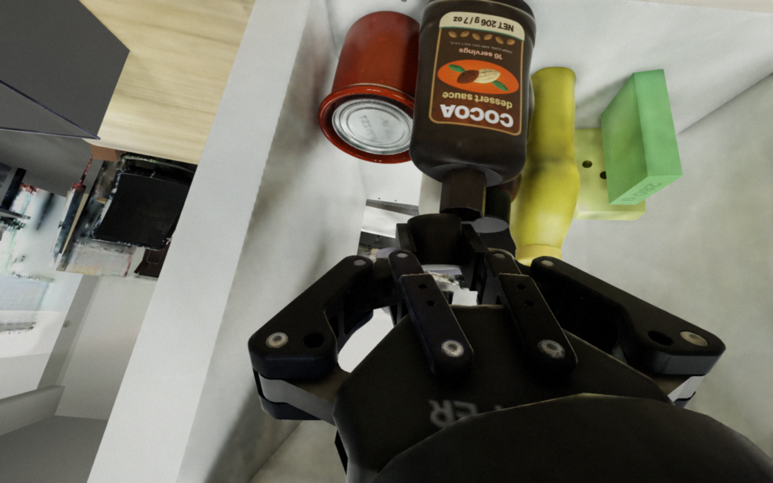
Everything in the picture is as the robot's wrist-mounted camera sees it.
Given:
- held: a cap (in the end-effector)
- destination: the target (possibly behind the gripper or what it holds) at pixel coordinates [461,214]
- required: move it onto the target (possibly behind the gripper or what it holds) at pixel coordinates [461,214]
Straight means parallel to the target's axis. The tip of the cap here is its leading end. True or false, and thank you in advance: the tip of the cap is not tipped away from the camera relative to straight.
True
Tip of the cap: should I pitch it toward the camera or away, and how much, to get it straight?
Away, 4.6°
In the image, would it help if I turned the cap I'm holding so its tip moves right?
Yes
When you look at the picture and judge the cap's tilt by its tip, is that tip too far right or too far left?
The tip is too far left.
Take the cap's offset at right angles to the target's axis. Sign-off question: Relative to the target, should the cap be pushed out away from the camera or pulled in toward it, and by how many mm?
Out away from the camera, 2.5 mm
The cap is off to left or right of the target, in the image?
Left
